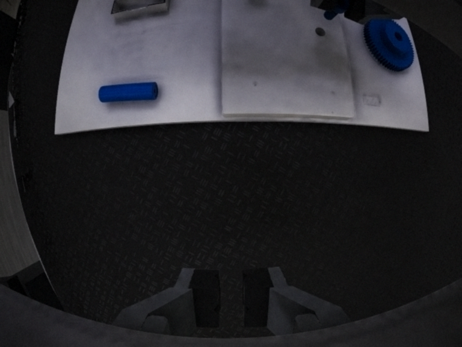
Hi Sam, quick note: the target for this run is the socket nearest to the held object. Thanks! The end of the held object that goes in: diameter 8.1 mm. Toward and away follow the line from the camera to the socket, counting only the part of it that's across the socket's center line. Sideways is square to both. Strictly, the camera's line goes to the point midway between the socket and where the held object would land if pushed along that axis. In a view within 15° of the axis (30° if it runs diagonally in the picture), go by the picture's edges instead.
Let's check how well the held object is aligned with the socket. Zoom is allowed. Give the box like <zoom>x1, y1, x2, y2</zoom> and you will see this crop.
<zoom>270, 0, 370, 100</zoom>
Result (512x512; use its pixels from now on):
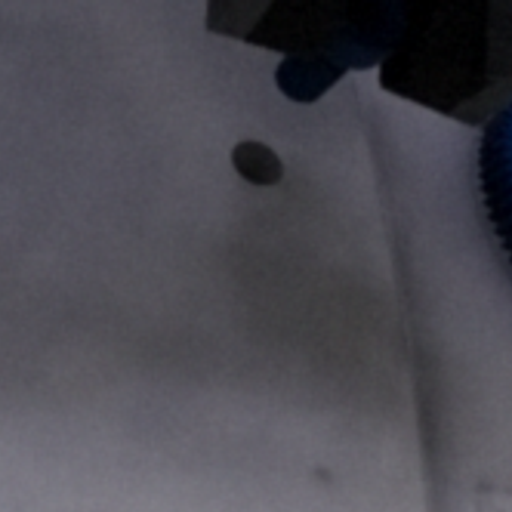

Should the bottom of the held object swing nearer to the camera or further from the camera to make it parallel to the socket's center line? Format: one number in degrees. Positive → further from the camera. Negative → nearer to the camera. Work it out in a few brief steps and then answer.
If it were straight, the held object would be seen about 44° from end-on
It's seen about 32° from end-on
Its rear end leans 44 - 32 = 12° nearer to the camera, so its bottom points further from the camera
=> -12

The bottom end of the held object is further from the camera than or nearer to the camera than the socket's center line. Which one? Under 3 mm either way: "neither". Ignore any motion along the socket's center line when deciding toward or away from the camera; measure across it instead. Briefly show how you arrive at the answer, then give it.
Bottom at [299, 80], socket at [257, 162]
Gap along the axis ≈ 16.5 mm
Pushed straight in, it lands at [263, 132]
Its miss has a component of 28.0 px further from the camera
Scale that way ≈ 4.19 px/mm
Offset = 28.0 / 4.19 = 6.7 mm
=> Further

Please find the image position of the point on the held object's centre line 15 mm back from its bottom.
[333, 45]

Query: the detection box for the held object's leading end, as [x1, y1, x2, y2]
[275, 58, 323, 103]

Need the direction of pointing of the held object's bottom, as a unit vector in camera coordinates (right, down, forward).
[0.06, -0.29, 0.96]

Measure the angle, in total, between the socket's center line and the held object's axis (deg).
14
